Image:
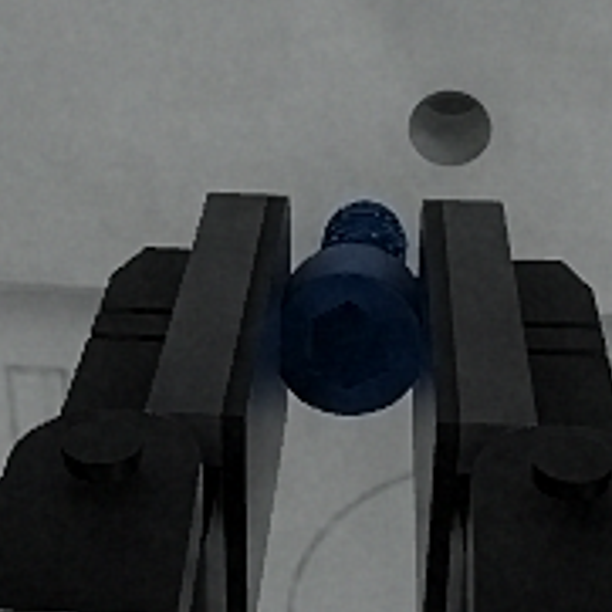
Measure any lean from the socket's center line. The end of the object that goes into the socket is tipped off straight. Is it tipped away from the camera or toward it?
away
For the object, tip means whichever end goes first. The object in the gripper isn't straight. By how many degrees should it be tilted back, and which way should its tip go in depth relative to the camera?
10.5°, tip toward the camera
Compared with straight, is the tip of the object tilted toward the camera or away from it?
The tip is tilted 10.5° away from the camera.
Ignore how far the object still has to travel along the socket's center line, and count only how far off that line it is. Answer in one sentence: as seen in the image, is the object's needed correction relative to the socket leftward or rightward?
Its needed correction is rightward.
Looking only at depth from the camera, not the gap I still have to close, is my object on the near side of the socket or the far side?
It's on the far side.
